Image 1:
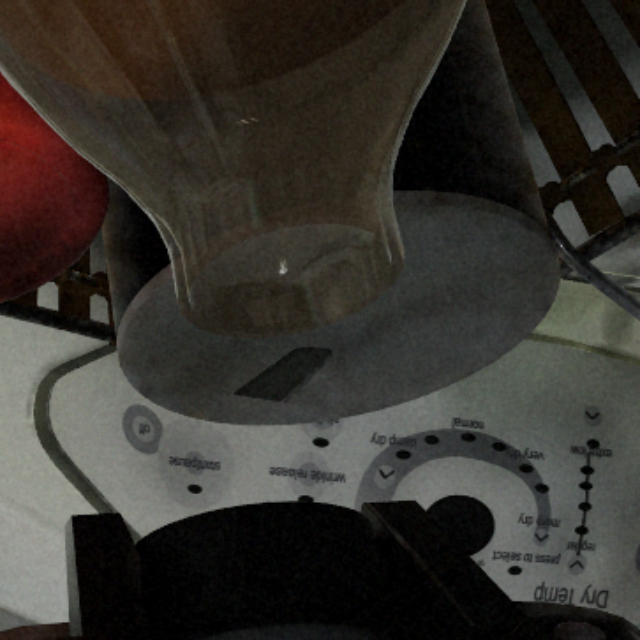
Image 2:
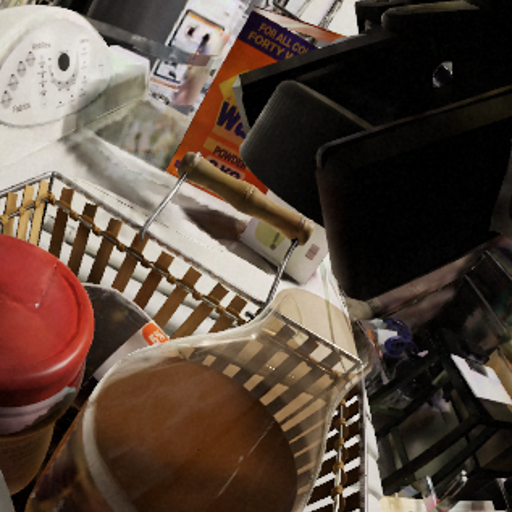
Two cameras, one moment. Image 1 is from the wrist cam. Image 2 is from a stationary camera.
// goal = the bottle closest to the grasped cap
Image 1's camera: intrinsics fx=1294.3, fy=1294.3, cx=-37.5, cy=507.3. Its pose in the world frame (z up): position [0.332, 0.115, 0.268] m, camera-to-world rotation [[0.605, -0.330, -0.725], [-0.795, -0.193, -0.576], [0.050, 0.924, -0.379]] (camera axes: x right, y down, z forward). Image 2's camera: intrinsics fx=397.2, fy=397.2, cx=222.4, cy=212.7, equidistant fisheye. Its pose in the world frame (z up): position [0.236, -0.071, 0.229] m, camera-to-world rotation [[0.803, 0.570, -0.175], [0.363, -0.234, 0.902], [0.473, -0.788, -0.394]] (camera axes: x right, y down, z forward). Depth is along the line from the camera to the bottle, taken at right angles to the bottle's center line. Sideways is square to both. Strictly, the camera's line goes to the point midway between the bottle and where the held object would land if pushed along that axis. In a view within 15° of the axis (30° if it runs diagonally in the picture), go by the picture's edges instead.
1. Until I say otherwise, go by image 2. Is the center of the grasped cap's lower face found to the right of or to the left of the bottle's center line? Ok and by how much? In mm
Left, 17.1 mm
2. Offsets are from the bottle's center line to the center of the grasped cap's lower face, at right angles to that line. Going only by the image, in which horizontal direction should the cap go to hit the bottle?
Rightward
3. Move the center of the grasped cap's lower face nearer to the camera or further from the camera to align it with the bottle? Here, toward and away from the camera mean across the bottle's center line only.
Further
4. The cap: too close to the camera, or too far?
Too close
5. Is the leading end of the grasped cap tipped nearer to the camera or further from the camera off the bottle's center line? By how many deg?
Further, 0.9°
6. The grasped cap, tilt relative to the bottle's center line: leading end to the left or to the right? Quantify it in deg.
Right, 1.0°
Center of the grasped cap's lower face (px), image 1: [248, 544]
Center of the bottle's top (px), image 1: [289, 283]
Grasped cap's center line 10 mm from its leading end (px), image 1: [258, 622]
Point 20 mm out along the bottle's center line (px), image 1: [315, 437]
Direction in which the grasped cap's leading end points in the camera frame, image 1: [-0.05, -0.93, 0.36]
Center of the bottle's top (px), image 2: [325, 330]
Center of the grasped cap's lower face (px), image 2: [317, 193]
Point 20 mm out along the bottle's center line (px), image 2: [385, 260]
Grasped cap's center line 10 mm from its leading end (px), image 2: [349, 143]
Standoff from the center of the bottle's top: 25.1 mm
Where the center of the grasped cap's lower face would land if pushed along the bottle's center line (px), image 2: [243, 298]
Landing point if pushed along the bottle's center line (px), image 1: [222, 365]
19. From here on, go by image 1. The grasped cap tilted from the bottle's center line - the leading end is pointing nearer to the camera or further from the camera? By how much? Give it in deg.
Nearer, 1.2°
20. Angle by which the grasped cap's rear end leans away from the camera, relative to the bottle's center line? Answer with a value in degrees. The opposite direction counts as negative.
1.2
